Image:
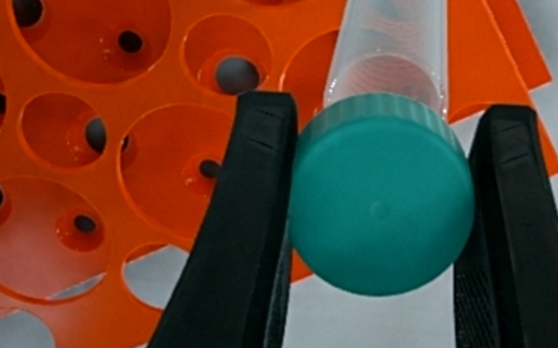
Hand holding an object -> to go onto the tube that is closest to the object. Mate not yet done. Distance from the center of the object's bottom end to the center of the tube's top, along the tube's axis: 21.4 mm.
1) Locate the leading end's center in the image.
[377, 180]
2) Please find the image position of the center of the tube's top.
[385, 106]
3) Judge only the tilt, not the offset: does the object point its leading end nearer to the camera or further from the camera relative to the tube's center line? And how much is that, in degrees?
further, 9.4 degrees
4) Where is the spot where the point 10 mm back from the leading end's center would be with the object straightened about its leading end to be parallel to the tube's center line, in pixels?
[371, 221]
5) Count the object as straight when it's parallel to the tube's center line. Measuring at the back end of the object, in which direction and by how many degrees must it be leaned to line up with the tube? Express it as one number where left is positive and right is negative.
+3.9°
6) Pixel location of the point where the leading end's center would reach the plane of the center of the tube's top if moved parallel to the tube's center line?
[386, 109]
